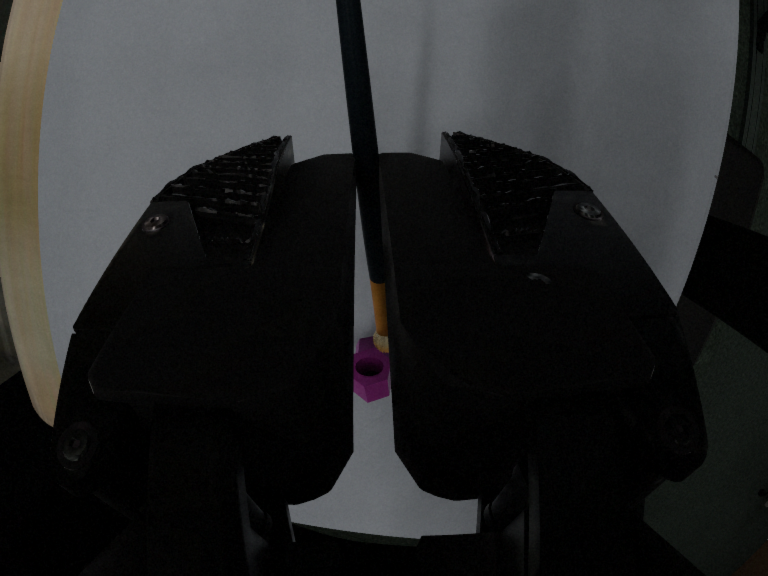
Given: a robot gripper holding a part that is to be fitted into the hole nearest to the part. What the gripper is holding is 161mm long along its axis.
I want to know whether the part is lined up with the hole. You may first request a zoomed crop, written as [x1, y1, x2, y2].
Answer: [330, 290, 450, 410]
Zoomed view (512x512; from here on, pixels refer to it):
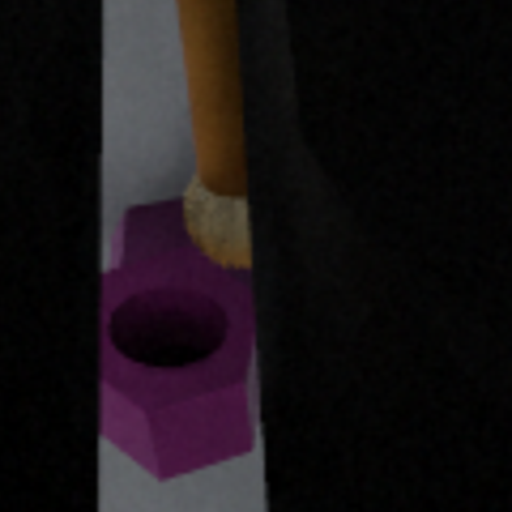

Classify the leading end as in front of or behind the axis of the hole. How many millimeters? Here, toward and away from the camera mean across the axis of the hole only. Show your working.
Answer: Leading end at (246, 248), hole at (168, 327)
Gap along the axis ≈ 18.0 mm
Pushed straight in, it lands at (254, 332)
Its miss has a component of 17.7 px toward the viewer
Scale that way ≈ 7.25 px/mm
Offset = 17.7 / 7.25 = 2.4 mm
Answer: 2.4 mm in front

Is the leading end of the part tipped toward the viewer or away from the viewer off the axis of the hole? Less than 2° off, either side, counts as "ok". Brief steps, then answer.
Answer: Leading end at (246, 248)
30 mm back along its center line: (227, 89)
If it were straight, that would be at (228, 73)
The difference has a component of 15.7 px toward the viewer
At about 8.24 px/mm, that's 15.7 / 8.24 = 1.9 mm
Its back end leans asin(1.9 / 30) = 4° that way, so its leading end points away from the viewer
Answer: Away

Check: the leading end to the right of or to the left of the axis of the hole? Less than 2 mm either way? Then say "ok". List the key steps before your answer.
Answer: Leading end at (246, 248), hole at (168, 327)
Gap along the axis ≈ 18.0 mm
Pushed straight in, it lands at (254, 332)
Its miss has a component of 84.7 px to the right
Scale that way ≈ 8.51 px/mm
Offset = 84.7 / 8.51 = 10.0 mm
Answer: Right

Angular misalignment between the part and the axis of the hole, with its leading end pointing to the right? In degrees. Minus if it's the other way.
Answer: 1

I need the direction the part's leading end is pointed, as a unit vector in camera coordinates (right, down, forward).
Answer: [0.07, 0.62, 0.78]

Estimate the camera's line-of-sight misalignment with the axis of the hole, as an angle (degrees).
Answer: 31

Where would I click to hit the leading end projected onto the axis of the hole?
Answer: (153, 242)
